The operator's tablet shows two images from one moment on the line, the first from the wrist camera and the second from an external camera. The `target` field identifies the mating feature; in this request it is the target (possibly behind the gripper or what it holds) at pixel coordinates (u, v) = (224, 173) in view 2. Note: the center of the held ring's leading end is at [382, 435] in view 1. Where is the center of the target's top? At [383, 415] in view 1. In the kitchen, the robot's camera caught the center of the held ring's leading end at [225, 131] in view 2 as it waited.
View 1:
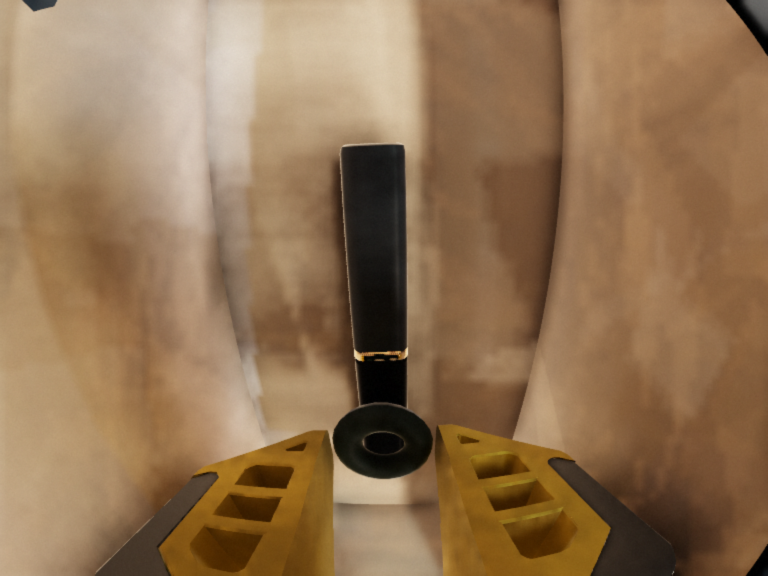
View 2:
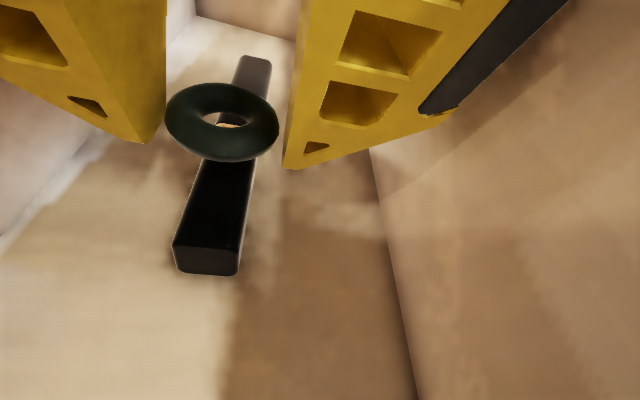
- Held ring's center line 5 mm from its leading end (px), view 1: [383, 448]
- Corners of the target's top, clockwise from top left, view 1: [355, 354], [406, 352], [405, 460], [366, 462]
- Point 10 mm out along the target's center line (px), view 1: [384, 439]
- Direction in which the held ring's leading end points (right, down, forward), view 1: [-0.02, -0.36, 0.93]
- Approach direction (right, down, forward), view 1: [-0.02, -0.39, 0.92]
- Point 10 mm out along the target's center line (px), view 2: [223, 144]
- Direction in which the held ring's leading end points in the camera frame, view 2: [-0.23, 0.68, 0.70]
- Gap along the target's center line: 0.0114 m
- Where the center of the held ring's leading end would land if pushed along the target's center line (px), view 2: [225, 165]
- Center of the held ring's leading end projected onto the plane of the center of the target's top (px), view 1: [382, 407]
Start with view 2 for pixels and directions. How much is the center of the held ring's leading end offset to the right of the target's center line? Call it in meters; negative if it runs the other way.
0.0003
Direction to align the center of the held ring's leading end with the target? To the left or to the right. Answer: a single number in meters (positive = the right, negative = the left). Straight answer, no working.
-0.0003
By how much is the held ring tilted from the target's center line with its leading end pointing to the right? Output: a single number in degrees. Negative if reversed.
0
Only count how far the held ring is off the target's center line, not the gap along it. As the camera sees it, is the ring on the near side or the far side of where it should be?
the far side
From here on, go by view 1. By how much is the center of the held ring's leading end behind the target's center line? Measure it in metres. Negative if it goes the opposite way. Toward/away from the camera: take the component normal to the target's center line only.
-0.0033
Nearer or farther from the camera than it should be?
nearer
